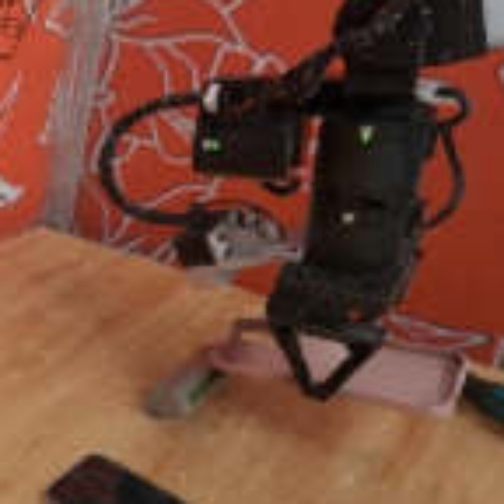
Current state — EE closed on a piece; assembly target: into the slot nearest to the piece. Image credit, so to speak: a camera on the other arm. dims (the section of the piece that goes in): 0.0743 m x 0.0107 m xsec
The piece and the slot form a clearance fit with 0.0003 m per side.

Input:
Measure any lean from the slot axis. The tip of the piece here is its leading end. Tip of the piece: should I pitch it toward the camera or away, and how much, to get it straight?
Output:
Away, 5°
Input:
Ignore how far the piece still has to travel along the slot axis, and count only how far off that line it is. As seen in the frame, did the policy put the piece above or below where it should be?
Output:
Above
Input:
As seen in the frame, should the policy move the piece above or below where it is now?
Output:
Below
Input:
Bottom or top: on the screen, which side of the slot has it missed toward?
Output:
top
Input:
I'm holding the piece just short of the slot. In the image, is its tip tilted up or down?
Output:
Up
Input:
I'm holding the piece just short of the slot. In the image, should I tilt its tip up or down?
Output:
Down
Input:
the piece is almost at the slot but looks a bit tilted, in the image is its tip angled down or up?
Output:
its tip is angled up.
